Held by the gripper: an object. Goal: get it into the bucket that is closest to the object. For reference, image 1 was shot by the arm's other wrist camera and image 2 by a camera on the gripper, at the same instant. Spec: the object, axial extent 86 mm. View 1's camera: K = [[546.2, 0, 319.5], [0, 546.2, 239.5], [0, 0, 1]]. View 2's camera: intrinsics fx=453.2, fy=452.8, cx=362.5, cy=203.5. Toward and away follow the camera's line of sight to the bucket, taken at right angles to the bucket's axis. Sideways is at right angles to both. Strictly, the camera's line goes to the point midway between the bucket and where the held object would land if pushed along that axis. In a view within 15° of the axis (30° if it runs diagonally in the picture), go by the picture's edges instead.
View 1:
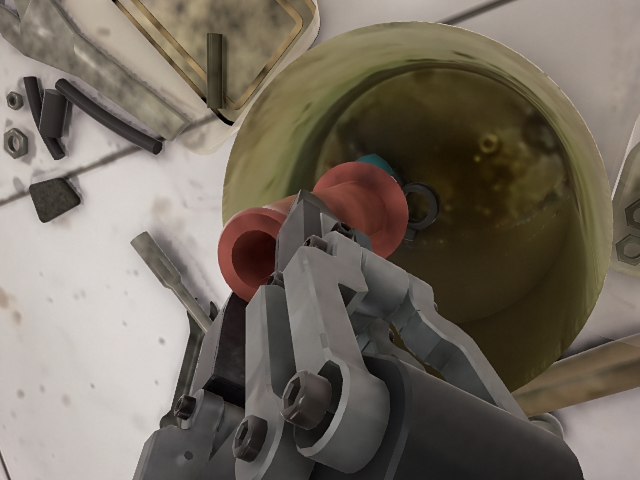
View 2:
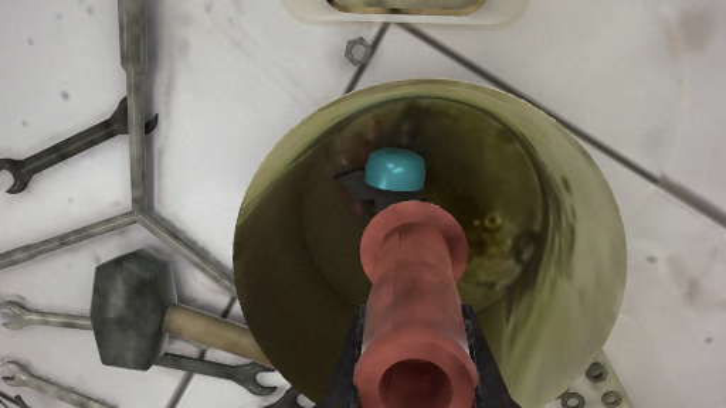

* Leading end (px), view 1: (358,213)
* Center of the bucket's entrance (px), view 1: (390,230)
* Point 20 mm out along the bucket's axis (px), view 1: (376,240)
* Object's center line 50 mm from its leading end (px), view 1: (310,235)
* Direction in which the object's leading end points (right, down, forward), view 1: [0.39, -0.19, 0.90]
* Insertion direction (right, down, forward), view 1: [0.39, -0.21, 0.90]
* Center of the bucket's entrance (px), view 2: (420,279)
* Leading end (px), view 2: (413,250)
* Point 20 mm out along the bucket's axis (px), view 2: (420,302)
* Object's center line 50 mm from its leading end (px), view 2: (414,311)
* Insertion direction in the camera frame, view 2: [0.11, -0.28, 0.95]
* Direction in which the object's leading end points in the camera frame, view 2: [0.10, -0.27, 0.96]
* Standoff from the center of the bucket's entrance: 3 mm
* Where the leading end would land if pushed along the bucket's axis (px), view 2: (413,247)
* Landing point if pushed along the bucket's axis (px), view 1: (361,211)

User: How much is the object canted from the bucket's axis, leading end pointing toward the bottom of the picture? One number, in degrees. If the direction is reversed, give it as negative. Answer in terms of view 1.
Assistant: 1

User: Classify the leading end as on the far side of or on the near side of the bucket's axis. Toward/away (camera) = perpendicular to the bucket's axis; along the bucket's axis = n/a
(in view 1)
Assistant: Far side

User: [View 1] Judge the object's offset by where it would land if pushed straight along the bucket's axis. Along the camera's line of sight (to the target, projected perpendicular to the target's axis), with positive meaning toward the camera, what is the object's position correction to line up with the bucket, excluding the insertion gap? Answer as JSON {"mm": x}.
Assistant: {"mm": 7}

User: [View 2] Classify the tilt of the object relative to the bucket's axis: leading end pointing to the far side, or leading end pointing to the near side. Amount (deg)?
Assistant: Far side, 1°

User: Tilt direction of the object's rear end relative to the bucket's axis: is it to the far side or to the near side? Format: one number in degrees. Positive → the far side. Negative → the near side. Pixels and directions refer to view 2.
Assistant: -1
